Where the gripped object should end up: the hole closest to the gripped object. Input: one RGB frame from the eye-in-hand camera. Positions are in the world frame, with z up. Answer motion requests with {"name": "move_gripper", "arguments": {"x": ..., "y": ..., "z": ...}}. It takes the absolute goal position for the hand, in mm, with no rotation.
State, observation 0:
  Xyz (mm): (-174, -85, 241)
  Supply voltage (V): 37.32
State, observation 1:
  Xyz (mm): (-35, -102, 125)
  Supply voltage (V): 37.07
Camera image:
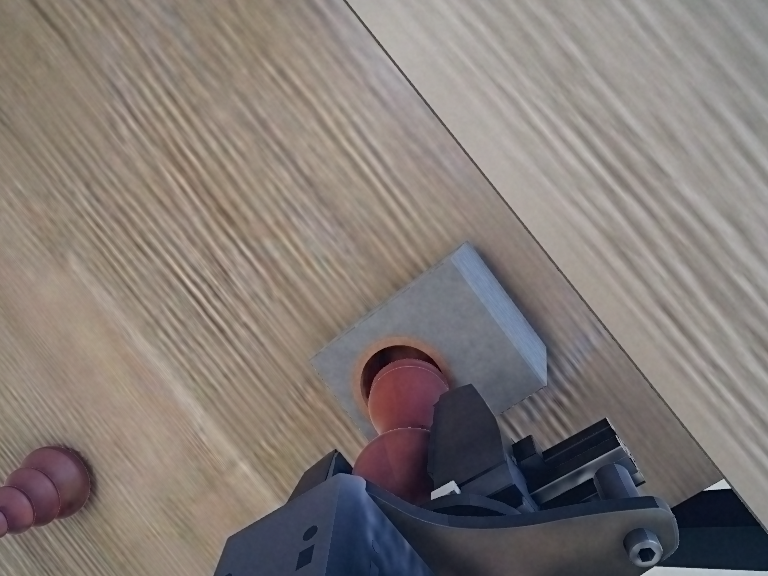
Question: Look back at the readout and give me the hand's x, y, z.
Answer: (-35, -102, 125)
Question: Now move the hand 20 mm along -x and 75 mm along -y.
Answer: {"name": "move_gripper", "arguments": {"x": -55, "y": -177, "z": 125}}
